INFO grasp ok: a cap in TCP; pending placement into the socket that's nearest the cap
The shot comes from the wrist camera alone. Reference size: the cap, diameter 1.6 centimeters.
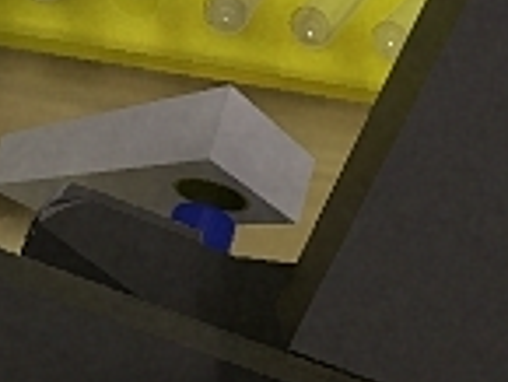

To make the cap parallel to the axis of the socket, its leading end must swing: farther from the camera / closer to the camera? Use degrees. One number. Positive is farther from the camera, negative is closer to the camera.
-2.6
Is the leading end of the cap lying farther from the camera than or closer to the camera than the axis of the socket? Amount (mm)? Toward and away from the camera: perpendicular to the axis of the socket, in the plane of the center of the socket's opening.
Hard to tell from this view: somewhere between 3.0 mm closer and 8.0 mm farther. I'd look again from closer, or from another side.
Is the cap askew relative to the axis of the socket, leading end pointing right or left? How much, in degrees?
0.2° left
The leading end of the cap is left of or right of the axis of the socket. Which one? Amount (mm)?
0.1 mm left
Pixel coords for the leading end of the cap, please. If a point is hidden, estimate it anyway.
(204, 217)
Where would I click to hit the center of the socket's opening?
(211, 195)
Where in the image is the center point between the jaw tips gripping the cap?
(185, 275)
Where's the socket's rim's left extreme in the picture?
(176, 185)
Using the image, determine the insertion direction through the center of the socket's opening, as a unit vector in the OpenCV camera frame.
[0.28, -0.93, 0.24]
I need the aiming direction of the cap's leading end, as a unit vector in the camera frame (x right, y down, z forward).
[0.27, -0.92, 0.28]
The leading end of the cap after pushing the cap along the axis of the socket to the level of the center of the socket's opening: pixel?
(209, 201)
